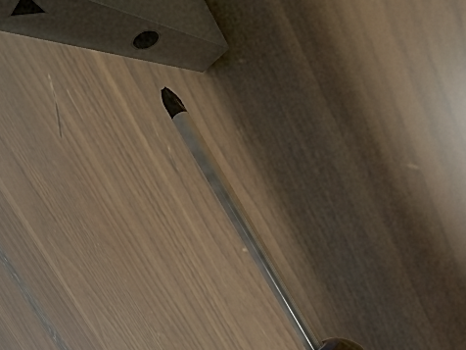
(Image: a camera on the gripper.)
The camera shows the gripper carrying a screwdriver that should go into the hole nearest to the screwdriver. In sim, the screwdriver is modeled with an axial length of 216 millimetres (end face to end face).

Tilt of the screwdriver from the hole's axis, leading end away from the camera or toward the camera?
away
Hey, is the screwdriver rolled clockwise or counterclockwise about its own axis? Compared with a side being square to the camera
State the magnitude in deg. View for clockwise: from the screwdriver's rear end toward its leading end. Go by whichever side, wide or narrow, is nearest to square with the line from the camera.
20° counterclockwise
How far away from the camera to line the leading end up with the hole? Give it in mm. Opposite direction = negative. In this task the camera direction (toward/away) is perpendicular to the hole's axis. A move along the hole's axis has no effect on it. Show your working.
Leading end at (164, 89), hole at (146, 40)
Gap along the axis ≈ 19.8 mm
Pushed straight in, it lands at (133, 34)
Its miss has a component of 10.3 px toward the camera
Scale that way ≈ 1.85 px/mm
Offset = 10.3 / 1.85 = 5.6 mm
Answer: 5.6
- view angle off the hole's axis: 60°
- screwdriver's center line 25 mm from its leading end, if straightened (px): (202, 155)
